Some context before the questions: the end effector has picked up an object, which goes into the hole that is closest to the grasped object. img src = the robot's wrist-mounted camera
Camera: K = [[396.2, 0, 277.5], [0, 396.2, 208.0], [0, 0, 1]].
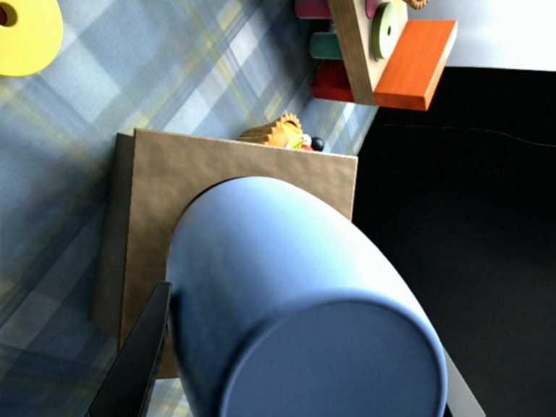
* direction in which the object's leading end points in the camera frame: [-0.22, -0.15, 0.96]

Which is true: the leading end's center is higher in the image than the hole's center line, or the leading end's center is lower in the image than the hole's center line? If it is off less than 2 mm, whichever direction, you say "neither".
neither

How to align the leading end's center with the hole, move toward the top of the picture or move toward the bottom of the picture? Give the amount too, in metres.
down, 0.001 m
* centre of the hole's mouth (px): (248, 256)

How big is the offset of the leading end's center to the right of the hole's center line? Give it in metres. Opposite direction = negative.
0.000

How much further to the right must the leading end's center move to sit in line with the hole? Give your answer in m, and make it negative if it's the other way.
0.000
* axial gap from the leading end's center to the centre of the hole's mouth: 0.010 m
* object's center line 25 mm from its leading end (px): (264, 277)
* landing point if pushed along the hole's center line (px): (248, 255)

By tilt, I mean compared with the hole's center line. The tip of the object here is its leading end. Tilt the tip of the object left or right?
Left

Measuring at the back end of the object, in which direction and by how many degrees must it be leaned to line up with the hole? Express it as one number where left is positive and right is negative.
-6.1°
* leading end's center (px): (254, 259)

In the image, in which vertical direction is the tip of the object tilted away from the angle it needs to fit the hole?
Up

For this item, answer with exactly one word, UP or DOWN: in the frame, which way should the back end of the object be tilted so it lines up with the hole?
UP
